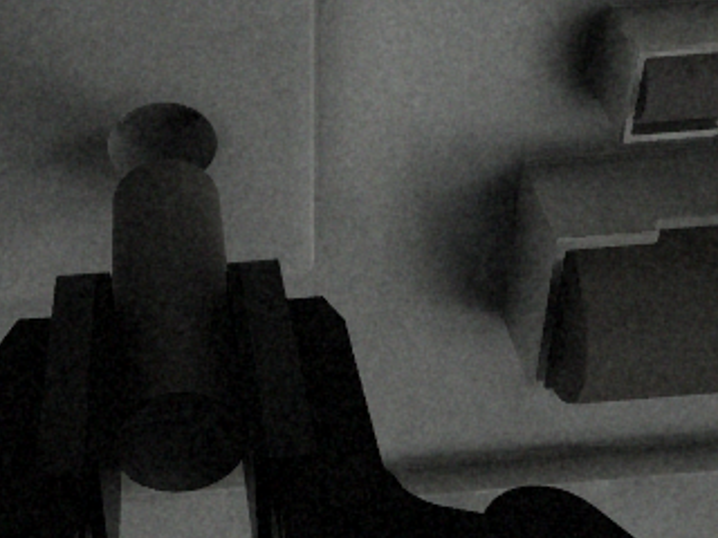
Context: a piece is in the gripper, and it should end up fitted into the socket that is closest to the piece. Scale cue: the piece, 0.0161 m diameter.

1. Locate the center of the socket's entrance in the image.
[162, 146]
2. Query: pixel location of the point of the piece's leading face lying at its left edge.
[112, 205]
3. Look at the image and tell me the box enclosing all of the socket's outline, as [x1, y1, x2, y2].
[109, 103, 215, 186]
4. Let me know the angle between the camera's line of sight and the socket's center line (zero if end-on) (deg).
39 degrees
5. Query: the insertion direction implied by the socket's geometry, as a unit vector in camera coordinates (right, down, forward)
[-0.06, -0.58, 0.81]
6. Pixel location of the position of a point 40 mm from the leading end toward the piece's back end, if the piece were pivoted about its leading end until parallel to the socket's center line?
[179, 414]
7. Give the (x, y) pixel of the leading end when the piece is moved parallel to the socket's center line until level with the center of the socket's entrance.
[163, 155]
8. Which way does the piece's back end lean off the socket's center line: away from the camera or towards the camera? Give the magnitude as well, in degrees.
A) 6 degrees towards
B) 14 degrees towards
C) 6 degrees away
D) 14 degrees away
A
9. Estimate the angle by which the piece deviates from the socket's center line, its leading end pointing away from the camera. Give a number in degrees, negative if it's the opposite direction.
6
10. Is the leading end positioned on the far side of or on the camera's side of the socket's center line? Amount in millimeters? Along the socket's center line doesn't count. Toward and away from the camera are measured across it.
Far side, 1.8 mm
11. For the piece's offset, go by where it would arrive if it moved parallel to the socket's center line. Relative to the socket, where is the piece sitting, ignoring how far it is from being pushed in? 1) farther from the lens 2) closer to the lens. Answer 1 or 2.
1
